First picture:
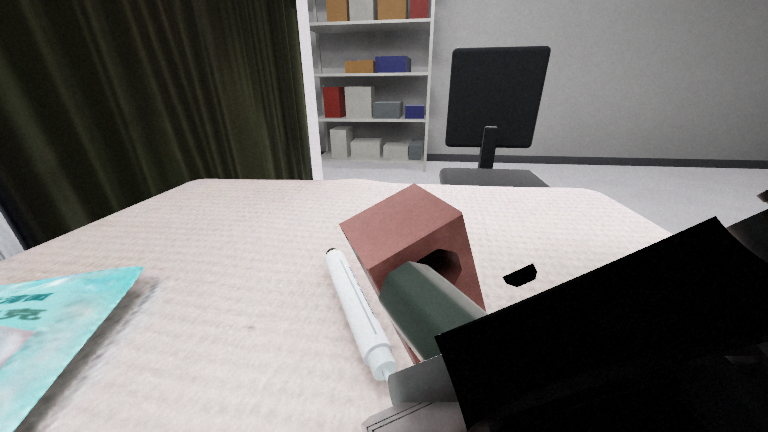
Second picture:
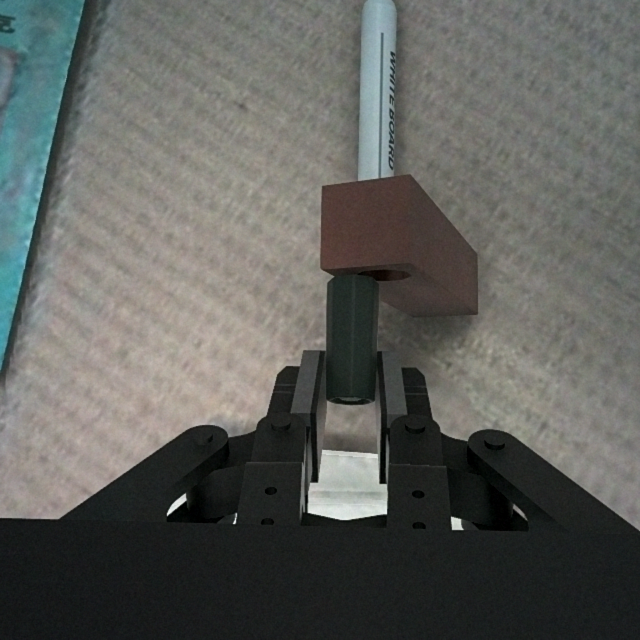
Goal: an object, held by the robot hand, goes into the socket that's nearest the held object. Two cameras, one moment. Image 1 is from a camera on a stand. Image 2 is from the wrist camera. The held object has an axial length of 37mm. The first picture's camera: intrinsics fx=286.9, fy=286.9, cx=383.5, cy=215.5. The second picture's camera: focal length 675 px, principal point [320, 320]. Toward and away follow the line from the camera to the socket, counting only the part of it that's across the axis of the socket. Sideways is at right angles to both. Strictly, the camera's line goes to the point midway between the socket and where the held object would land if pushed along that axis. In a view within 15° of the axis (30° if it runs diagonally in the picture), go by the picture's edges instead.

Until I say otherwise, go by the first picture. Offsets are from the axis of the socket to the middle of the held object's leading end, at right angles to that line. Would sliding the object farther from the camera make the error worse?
No
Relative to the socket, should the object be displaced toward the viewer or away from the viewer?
Away from the viewer
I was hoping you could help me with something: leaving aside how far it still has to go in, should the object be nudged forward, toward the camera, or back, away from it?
back
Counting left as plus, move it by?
-7.6 mm
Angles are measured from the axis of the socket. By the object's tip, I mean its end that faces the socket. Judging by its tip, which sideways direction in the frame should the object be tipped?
Right
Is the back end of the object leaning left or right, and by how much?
Right, 4.8°
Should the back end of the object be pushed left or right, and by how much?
Left, 4.8°
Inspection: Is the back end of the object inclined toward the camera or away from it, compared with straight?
The back end is inclined 7.8° toward the camera.
